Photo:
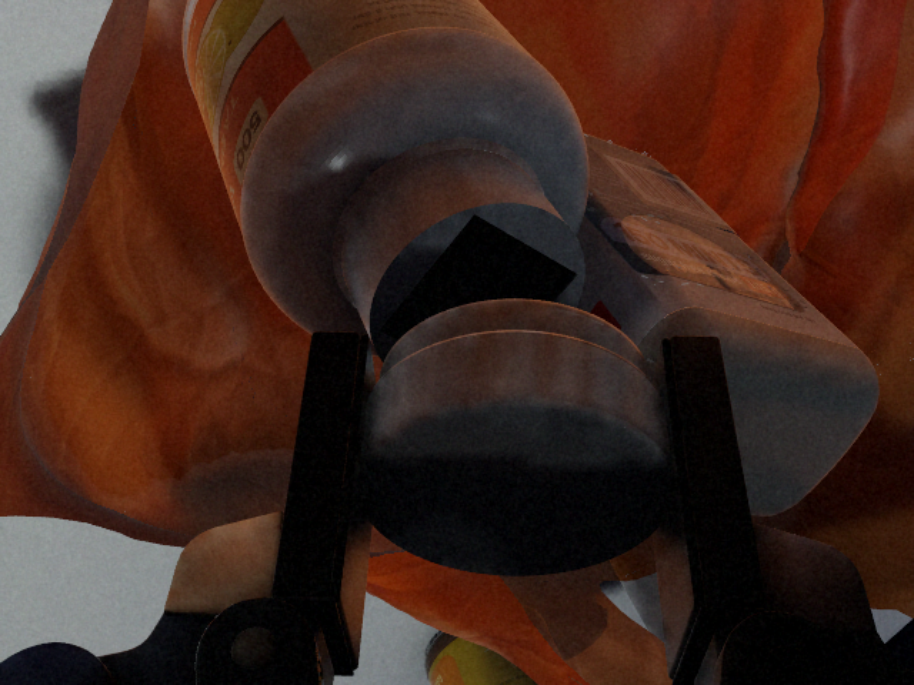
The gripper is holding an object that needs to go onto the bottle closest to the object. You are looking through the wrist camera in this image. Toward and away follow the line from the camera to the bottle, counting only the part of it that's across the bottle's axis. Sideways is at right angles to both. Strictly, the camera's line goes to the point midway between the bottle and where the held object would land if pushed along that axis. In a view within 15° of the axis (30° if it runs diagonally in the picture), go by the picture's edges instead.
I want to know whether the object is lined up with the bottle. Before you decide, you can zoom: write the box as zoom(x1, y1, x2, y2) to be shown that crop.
zoom(190, 150, 700, 660)
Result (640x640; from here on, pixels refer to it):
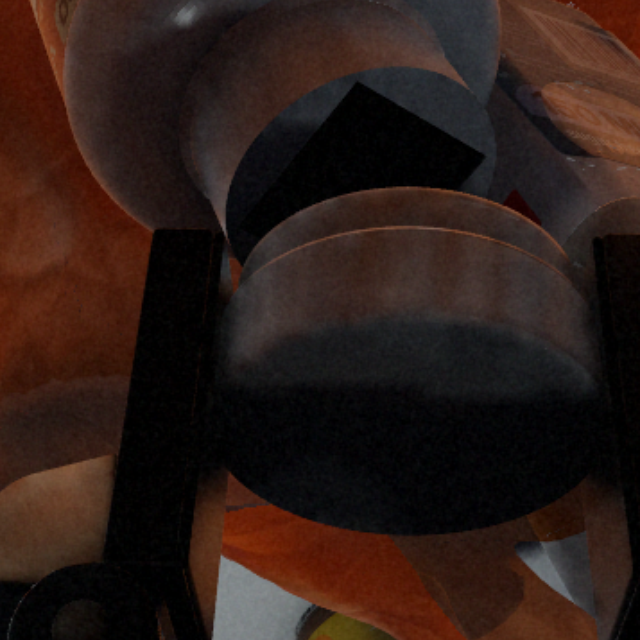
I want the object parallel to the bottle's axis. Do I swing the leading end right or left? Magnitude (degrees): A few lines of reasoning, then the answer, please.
Leading end at (406, 305)
10 mm back along its center line: (406, 382)
If it were straight, that would be at (444, 370)
The difference has a component of 38.6 px left
At about 9.87 px/mm, that's 38.6 / 9.87 = 3.9 mm
Its rear end leans asin(3.9 / 10) = 23° that way, so its leading end points right
Answer: 23° left
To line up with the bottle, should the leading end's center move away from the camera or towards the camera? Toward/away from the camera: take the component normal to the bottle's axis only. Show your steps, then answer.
Leading end at (406, 305), bottle at (364, 191)
Gap along the axis ≈ 12.0 mm
Pushed straight on, it lands at (366, 236)
Its miss has a component of 38.8 px away from the camera
Scale that way ≈ 6.35 px/mm
Offset = 38.8 / 6.35 = 6.1 mm
Answer: towards
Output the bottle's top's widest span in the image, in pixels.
291
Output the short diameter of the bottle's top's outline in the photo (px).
210
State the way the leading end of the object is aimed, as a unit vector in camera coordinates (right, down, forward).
[0.04, -0.75, 0.66]
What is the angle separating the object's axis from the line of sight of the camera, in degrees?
51
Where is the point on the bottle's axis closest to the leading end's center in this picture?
(406, 260)
